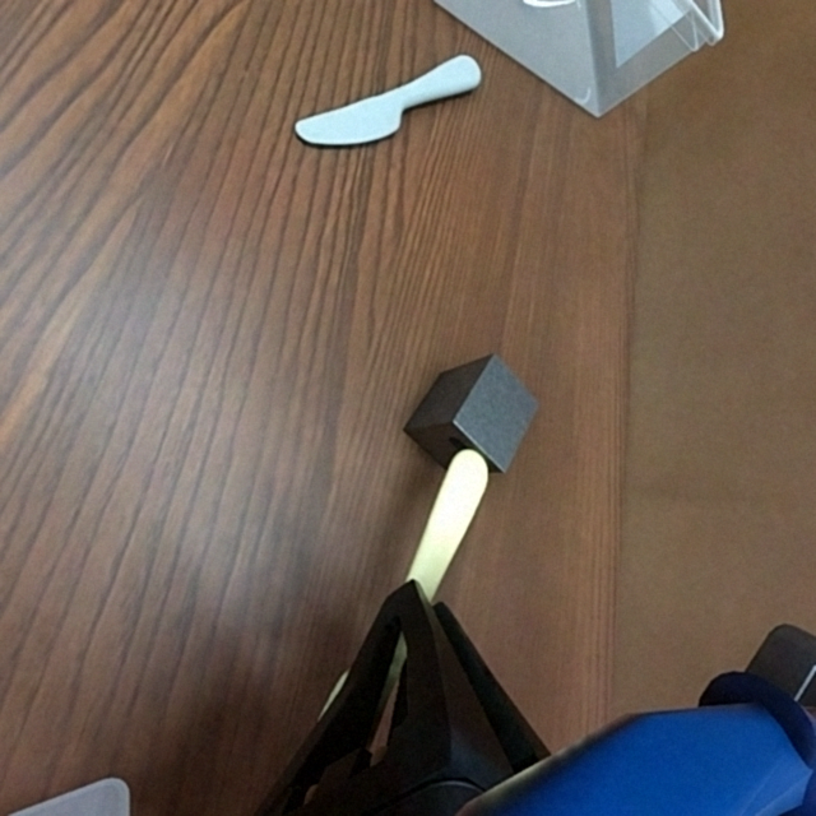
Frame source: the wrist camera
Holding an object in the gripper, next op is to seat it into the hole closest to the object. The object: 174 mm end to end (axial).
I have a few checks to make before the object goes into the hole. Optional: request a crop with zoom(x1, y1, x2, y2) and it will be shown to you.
zoom(340, 380, 590, 630)
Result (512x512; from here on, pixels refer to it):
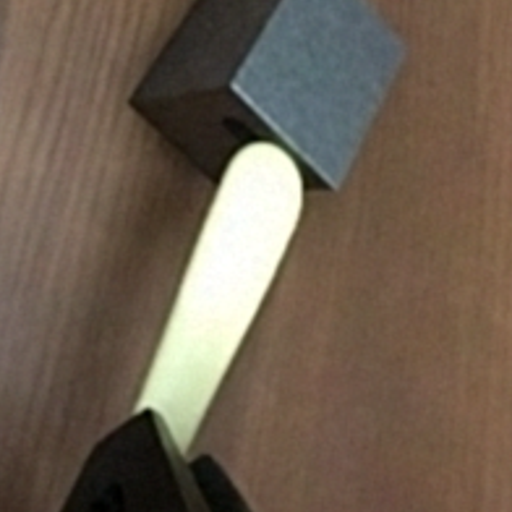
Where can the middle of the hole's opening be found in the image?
[256, 146]
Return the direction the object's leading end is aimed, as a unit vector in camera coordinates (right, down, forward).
[0.43, -0.70, 0.57]
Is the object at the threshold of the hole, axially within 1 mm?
yes
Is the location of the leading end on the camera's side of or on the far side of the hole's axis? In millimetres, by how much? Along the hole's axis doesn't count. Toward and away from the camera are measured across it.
3.2 mm to the camera's side
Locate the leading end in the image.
[279, 153]
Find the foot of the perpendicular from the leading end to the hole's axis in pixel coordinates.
[256, 146]
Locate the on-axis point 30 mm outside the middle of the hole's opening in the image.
[198, 248]
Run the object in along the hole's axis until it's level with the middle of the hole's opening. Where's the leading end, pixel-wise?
[279, 153]
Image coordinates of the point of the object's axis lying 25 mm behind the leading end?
[243, 239]
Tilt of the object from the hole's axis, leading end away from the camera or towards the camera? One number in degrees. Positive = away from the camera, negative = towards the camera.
8
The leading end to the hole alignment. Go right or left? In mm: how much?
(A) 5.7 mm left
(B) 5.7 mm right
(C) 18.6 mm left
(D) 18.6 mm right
A
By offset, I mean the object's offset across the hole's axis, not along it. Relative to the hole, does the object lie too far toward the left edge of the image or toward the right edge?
It lies too far toward the right edge.
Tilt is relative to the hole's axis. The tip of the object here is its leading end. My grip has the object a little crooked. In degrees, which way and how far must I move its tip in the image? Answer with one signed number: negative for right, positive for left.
-4°
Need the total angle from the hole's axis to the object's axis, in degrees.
9
